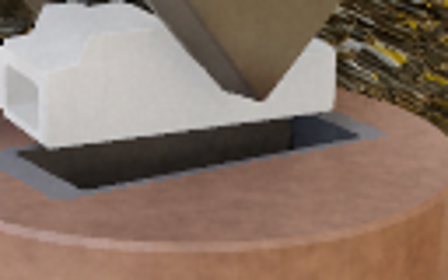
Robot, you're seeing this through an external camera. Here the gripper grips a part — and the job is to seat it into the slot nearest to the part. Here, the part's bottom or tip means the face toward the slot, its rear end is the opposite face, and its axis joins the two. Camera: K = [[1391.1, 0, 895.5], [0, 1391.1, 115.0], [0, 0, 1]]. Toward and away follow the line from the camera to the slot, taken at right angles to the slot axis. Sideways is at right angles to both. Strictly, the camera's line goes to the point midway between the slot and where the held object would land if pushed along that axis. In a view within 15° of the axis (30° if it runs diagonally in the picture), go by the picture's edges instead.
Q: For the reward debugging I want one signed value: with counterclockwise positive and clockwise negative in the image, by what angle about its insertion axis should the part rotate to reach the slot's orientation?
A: 7°

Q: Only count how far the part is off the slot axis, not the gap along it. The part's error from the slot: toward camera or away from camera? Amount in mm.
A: Away from camera, 6.7 mm.

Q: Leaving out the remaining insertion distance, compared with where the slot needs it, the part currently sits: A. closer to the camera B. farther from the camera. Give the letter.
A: B

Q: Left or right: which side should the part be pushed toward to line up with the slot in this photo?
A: right
